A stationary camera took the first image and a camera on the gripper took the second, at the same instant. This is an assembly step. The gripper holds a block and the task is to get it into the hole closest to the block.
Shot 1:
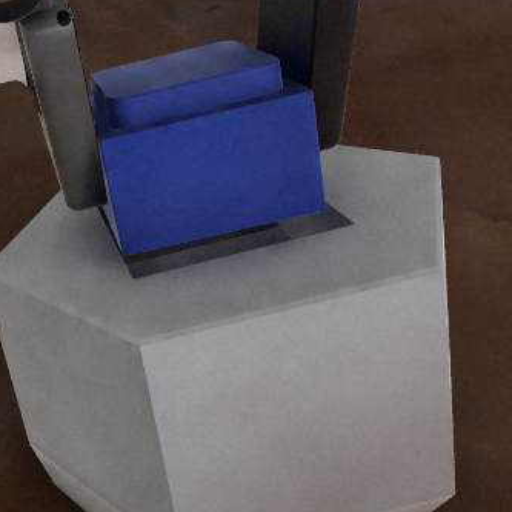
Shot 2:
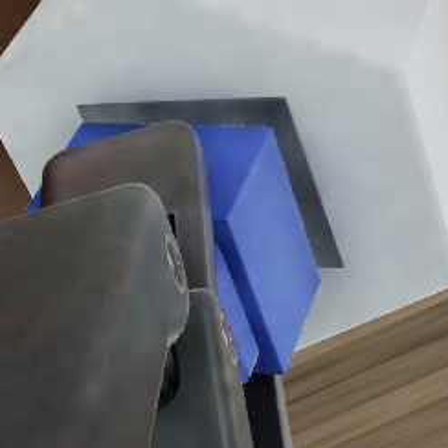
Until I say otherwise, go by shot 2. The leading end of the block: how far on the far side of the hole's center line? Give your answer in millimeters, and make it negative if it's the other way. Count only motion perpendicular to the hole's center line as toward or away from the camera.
2

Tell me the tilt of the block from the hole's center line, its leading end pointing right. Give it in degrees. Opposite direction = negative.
1.4

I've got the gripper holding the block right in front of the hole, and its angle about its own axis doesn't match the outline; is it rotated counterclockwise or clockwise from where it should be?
It's rotated 2.0° clockwise from where it should be.

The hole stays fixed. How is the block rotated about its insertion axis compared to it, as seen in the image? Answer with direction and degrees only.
clockwise 2.0 degrees

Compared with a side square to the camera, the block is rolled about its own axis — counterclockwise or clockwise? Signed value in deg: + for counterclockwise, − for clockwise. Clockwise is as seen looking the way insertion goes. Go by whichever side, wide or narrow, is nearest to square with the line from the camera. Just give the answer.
35.6

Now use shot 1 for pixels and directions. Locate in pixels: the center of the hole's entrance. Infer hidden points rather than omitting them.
(209, 212)

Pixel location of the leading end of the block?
(198, 201)

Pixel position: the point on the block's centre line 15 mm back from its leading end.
(184, 118)

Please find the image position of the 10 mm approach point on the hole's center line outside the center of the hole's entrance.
(200, 157)

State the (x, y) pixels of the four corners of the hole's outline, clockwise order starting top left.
(95, 203), (269, 159), (355, 224), (132, 279)

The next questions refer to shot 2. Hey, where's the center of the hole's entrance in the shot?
(211, 187)

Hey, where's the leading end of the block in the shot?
(203, 201)

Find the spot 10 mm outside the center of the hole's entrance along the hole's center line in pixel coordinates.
(189, 233)

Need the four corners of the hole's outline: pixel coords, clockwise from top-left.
(75, 104), (284, 96), (344, 268), (151, 262)

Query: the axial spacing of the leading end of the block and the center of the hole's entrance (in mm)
2

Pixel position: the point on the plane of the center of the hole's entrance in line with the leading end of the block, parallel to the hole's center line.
(207, 193)

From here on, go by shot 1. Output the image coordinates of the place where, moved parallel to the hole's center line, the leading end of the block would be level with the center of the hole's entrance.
(200, 211)

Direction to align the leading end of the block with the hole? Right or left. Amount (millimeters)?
1 mm right

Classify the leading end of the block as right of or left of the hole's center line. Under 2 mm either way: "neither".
neither

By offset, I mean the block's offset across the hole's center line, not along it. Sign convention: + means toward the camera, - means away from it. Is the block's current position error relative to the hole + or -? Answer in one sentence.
The error is -.

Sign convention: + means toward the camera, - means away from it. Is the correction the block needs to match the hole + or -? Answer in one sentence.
The correction is +.
